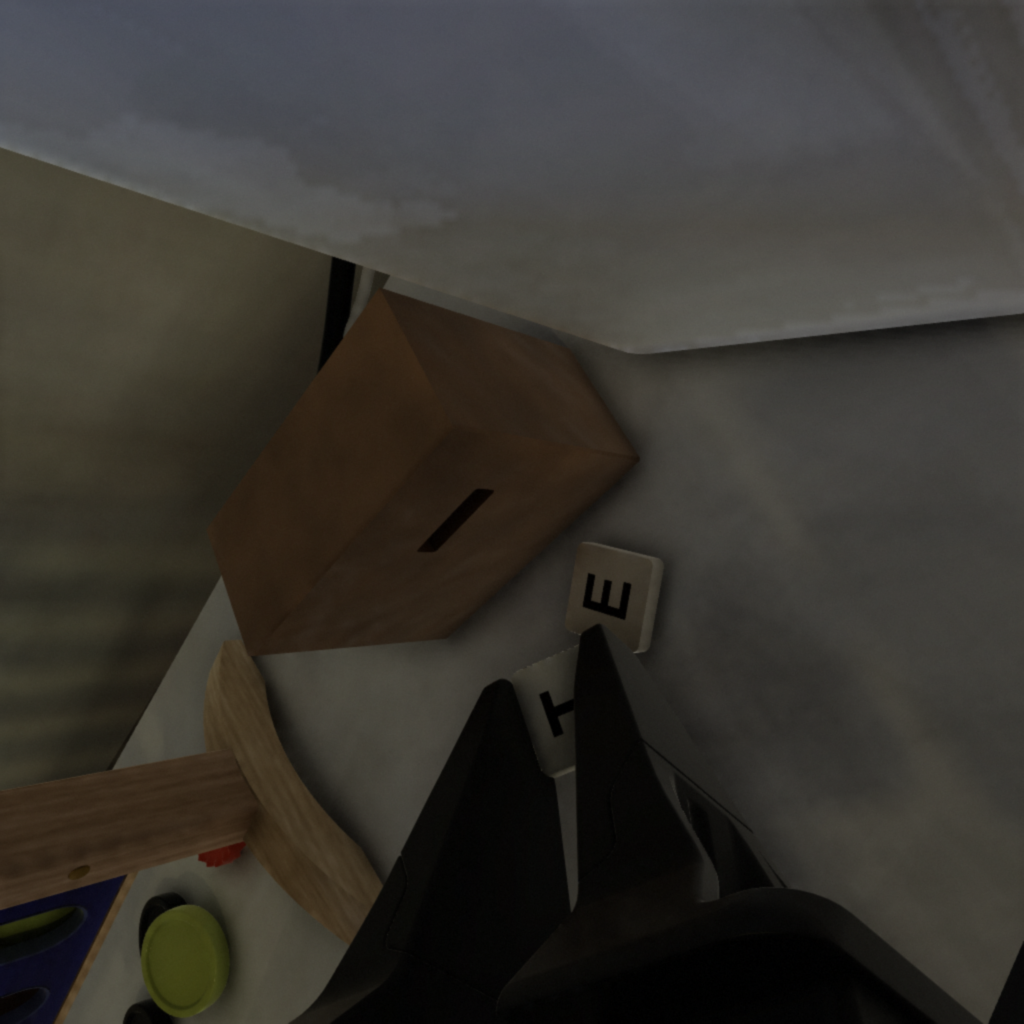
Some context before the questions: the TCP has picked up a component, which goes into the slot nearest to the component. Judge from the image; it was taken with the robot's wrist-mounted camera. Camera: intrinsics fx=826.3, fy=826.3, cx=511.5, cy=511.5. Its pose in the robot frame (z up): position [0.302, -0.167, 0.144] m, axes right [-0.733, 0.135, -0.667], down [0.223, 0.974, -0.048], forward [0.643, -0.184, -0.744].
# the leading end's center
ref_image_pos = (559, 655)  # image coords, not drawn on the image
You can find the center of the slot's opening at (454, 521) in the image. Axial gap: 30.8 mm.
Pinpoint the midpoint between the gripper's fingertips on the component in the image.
(555, 673)
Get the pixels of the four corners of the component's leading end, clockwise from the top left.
(507, 673), (605, 631), (610, 637), (515, 678)
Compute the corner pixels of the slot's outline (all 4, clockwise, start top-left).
(476, 488), (495, 490), (435, 552), (415, 551)
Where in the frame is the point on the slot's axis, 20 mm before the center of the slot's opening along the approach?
(498, 610)
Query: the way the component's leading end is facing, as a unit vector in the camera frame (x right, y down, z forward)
[-0.31, -0.84, 0.45]
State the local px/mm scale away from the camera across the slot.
2.4
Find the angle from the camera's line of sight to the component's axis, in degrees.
74°
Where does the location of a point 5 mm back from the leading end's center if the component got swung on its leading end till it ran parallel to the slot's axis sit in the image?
(572, 680)
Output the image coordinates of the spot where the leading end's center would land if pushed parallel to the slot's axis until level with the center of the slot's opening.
(489, 520)
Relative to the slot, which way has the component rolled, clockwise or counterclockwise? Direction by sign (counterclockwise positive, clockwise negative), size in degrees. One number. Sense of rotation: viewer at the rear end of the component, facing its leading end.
-28
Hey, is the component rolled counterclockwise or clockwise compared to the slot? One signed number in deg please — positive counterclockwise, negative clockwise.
-28
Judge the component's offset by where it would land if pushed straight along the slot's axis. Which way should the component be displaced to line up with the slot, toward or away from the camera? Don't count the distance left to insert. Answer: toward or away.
toward
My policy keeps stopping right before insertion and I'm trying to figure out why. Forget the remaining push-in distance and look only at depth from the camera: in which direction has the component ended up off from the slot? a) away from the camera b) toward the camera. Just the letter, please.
a
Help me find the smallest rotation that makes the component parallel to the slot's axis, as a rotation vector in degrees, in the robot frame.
[-5, -2, 5]
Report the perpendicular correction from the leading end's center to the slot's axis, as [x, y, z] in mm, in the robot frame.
[1.0, 0.5, 8.5]
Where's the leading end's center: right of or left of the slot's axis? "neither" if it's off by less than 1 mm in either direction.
Right
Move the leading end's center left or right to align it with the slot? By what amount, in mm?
Left, 6.1 mm
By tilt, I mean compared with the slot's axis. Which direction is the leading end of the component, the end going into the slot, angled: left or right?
right
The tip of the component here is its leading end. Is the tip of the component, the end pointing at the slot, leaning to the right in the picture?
Yes
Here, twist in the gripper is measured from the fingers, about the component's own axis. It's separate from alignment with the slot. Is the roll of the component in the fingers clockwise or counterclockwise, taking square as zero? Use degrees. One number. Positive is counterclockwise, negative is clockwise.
-18
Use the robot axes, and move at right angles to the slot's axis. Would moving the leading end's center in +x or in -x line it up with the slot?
+x
